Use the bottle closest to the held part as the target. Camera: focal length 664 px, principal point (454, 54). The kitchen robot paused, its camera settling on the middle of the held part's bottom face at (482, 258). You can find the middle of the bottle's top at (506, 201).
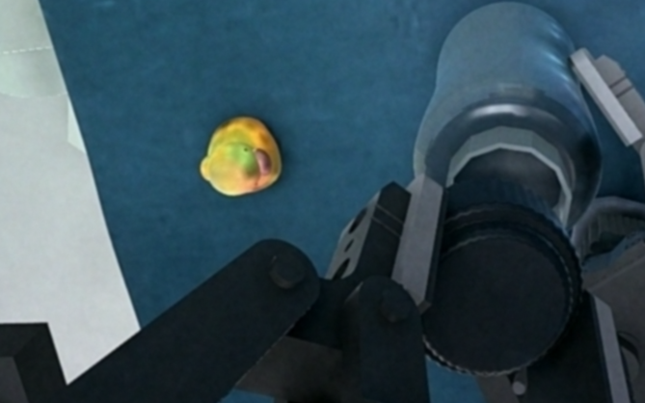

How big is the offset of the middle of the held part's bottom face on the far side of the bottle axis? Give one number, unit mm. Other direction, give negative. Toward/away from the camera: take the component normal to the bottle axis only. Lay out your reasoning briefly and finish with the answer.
Leading end at (482, 258), bottle at (506, 201)
Gap along the axis ≈ 28.6 mm
Pushed straight on, it lands at (486, 199)
Its miss has a component of 0.9 px closer to the camera
Scale that way ≈ 3.19 px/mm
Offset = 0.9 / 3.19 = 0.3 mm
=> -0.3
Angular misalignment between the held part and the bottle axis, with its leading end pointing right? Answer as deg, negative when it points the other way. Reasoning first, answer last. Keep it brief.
Leading end at (482, 258)
20 mm back along its center line: (493, 305)
If it were straight, that would be at (477, 314)
The difference has a component of 15.3 px right
At about 4.77 px/mm, that's 15.3 / 4.77 = 3.2 mm
Its rear end leans asin(3.2 / 20) = 9° that way, so its leading end points left
=> -9
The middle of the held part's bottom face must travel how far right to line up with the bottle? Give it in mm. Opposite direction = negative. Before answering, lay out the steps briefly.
Leading end at (482, 258), bottle at (506, 201)
Gap along the axis ≈ 28.6 mm
Pushed straight on, it lands at (486, 199)
Its miss has a component of 19.6 px left
Scale that way ≈ 3.58 px/mm
Offset = 19.6 / 3.58 = 5.5 mm
=> 5.5
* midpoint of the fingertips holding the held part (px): (488, 279)
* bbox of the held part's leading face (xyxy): [395, 176, 567, 336]
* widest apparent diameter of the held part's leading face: 174 px
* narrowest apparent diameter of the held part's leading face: 159 px
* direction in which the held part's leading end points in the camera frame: [-0.08, -0.18, 0.98]
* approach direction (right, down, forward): [0.09, -0.29, 0.95]
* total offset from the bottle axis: 5.5 mm
